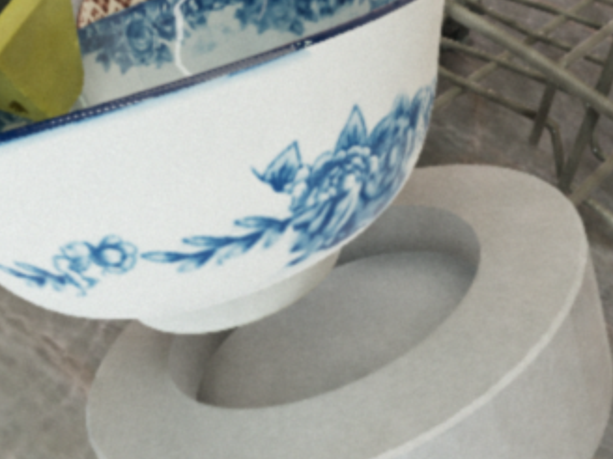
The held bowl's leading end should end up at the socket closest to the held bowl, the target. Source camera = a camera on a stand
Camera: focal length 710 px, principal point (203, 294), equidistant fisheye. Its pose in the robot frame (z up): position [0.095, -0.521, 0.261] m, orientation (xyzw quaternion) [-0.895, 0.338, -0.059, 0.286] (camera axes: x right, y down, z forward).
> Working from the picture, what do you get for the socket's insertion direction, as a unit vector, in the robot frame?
[0.00, -0.59, -0.80]
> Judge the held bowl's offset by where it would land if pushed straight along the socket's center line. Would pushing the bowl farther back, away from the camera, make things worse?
Yes
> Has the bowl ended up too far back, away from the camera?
Yes
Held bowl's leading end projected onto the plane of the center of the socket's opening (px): (246, 292)
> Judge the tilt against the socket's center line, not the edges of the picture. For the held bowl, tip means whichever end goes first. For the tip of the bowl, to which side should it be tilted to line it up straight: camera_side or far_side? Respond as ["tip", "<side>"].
["tip", "camera_side"]
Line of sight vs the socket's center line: 63°
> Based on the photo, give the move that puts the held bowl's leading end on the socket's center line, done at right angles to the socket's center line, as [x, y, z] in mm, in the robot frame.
[5.5, -16.5, 12.2]
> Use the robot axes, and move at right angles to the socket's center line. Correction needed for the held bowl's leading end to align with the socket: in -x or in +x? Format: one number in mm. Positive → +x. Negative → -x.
5.5
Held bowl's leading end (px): (234, 268)
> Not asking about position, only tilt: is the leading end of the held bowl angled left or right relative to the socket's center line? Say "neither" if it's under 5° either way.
Left
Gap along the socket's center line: 6.4 mm
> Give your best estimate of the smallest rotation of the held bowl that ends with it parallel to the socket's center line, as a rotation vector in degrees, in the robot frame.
[-8, -4, 3]
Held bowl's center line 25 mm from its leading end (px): (198, 168)
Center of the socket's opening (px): (317, 292)
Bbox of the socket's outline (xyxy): [168, 205, 479, 408]
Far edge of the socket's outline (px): (284, 238)
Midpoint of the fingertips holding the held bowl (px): (67, 108)
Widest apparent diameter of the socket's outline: 337 px
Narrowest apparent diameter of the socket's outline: 159 px
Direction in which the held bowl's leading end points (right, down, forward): [0.31, 0.82, 0.48]
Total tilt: 9°
